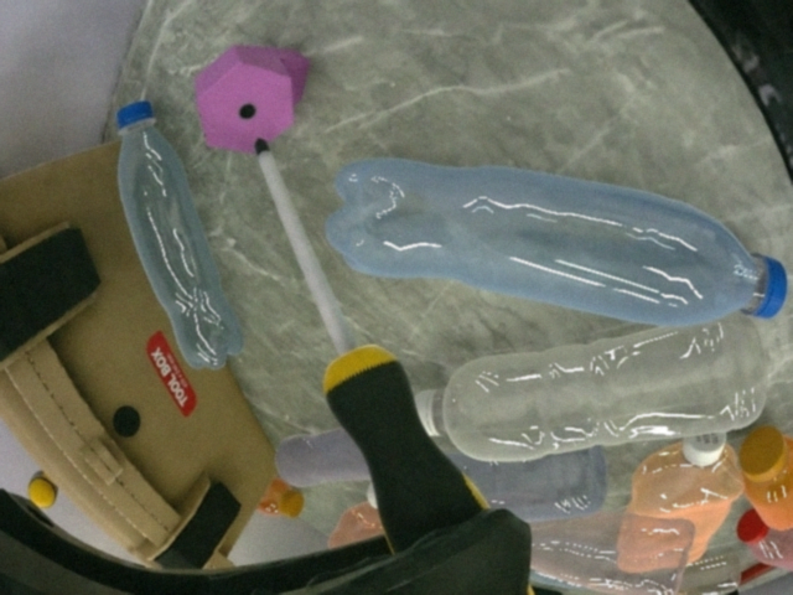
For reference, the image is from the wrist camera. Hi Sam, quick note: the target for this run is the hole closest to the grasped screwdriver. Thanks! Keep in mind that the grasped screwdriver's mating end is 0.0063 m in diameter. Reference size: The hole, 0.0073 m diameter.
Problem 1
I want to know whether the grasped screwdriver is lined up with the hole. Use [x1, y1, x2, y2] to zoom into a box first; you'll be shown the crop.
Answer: [180, 50, 310, 180]
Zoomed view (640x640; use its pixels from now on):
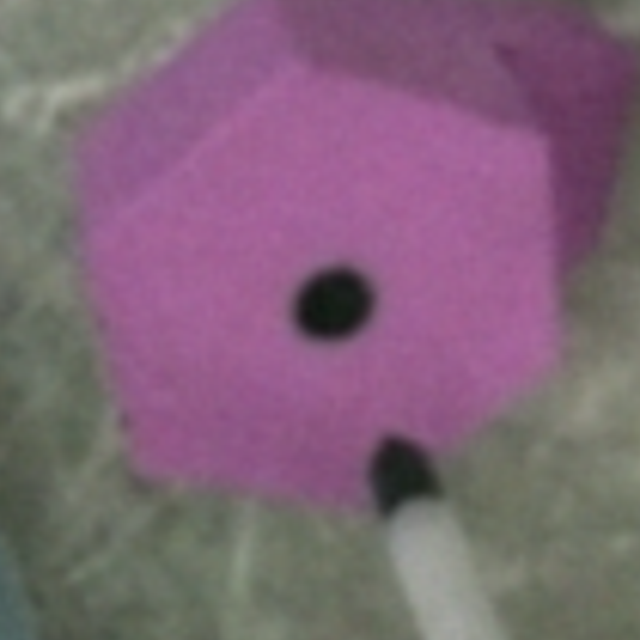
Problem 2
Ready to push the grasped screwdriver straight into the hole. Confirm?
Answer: No. Swing the grasped screwdriver's tail end 5° closer to the camera, pivoting on its leading end. Move the grasped screwdriver 0.002 m closer to the camera. Then slide it straight in.
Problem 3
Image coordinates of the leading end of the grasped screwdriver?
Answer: x=388, y=442
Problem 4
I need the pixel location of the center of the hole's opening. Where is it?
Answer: x=334, y=304
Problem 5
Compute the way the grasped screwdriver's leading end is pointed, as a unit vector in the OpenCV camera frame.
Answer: [-0.45, -0.82, 0.35]
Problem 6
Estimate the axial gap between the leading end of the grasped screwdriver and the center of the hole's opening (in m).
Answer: 0.024
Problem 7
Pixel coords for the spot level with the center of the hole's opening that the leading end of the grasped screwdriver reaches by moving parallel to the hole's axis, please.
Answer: x=344, y=319
